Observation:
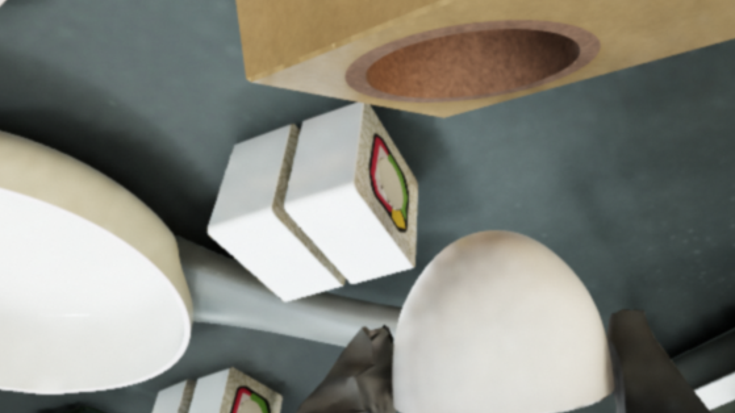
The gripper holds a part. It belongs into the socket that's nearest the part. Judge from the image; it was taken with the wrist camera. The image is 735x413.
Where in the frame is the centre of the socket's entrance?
(472,69)
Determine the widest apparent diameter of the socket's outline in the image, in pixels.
216 px
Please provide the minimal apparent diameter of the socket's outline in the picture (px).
63 px
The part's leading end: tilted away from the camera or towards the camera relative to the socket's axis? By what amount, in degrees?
Away, 3.1°
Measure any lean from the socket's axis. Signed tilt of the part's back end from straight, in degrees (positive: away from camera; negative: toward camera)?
-3.1°
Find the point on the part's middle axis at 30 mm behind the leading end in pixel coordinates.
(503,396)
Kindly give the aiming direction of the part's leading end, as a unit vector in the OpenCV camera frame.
[-0.09, -1.00, 0.03]
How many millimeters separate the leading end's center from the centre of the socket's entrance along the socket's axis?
29 mm
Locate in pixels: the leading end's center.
(488,230)
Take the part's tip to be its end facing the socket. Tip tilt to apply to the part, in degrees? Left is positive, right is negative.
+1.9°
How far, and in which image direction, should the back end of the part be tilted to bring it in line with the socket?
1.9° to the right
